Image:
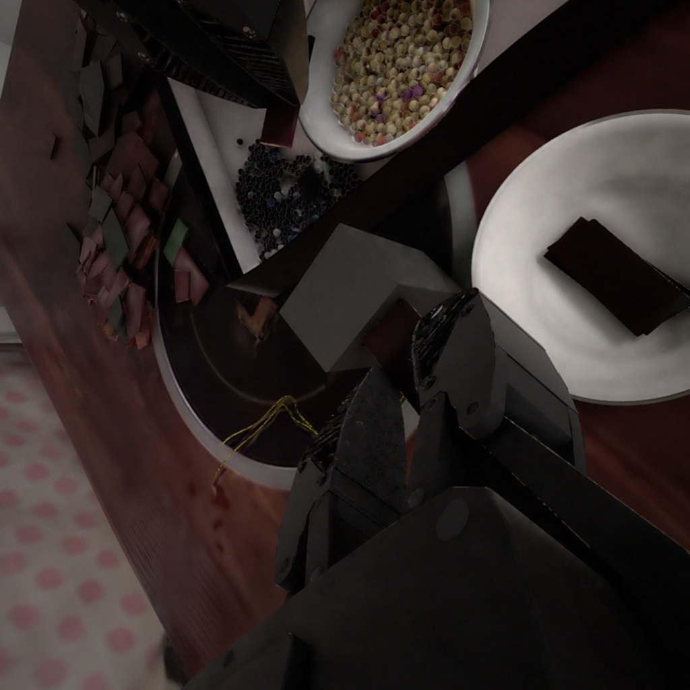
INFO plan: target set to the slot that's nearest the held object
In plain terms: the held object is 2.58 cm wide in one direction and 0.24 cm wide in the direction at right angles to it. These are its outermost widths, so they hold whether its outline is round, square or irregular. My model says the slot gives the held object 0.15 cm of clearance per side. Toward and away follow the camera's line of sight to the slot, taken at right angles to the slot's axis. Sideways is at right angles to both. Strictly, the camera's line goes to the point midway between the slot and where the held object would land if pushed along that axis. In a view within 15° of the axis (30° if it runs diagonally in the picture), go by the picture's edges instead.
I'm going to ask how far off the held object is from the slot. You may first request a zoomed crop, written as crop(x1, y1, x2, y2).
crop(330, 260, 440, 370)
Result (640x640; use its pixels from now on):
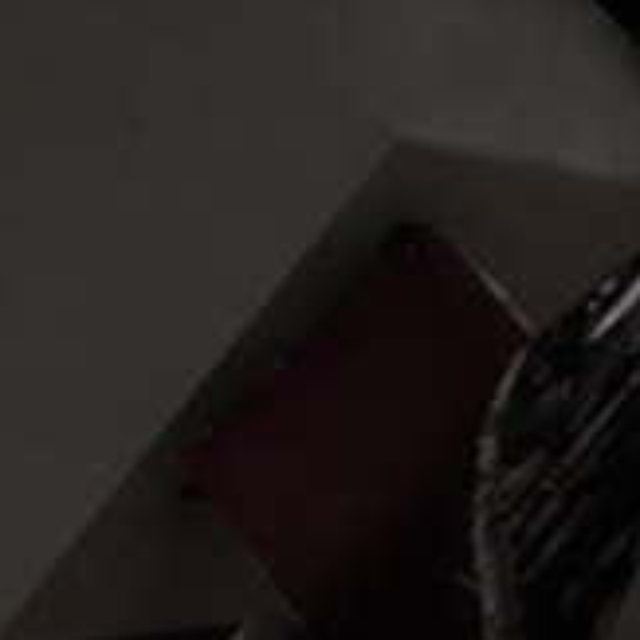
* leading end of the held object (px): [309, 344]
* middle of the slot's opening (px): [299, 365]
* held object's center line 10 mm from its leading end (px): [387, 442]
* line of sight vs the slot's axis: 67°
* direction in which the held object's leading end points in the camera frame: [-0.52, -0.73, 0.45]
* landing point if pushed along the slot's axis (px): [295, 328]
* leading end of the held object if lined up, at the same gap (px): [313, 380]
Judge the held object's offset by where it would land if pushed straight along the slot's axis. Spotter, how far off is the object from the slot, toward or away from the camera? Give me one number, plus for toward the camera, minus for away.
+6 mm
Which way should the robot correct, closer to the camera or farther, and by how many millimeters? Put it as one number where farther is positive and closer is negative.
+6 mm
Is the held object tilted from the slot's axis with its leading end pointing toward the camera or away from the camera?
away
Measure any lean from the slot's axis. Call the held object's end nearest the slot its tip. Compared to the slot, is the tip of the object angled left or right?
Right.
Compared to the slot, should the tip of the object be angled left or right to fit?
Left.
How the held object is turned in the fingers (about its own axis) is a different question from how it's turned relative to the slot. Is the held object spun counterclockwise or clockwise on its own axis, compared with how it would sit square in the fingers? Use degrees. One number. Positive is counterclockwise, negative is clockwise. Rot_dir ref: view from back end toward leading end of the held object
-11
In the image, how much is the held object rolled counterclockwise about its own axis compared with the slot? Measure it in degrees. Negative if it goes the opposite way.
-14
